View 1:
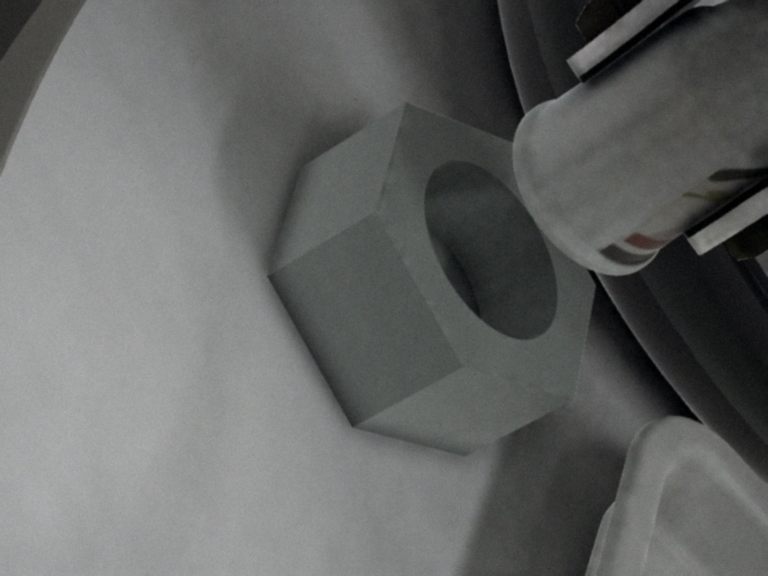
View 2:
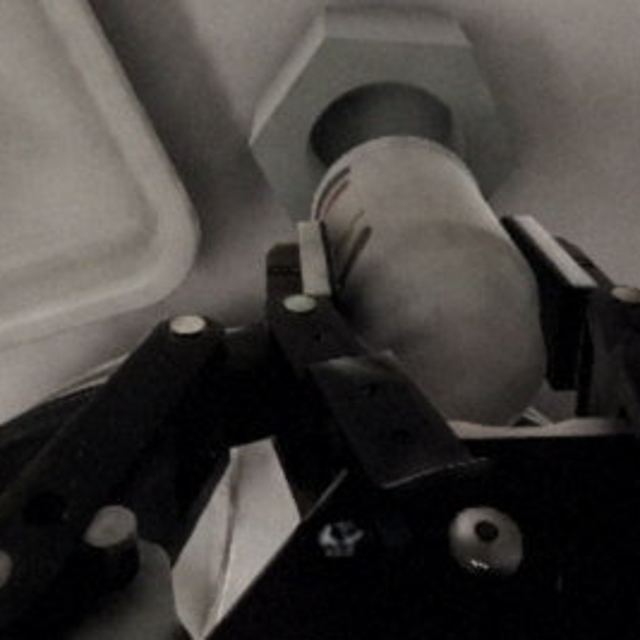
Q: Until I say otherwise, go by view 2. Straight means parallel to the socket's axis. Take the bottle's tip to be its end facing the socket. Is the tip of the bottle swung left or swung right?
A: It's swung left.

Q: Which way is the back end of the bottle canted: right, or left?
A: It's canted right.

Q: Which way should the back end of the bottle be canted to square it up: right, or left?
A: It should be canted left.

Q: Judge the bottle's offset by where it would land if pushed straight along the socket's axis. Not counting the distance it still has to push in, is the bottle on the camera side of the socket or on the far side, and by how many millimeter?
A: On the far side, 4.3 mm.

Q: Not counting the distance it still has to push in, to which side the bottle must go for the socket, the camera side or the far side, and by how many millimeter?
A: To the camera side, 4.3 mm.

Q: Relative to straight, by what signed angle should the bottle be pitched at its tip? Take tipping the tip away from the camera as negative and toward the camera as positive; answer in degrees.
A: +7°

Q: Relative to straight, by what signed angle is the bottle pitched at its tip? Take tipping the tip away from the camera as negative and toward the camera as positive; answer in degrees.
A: -7°

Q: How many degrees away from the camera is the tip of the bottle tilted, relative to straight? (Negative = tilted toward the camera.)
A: 7°
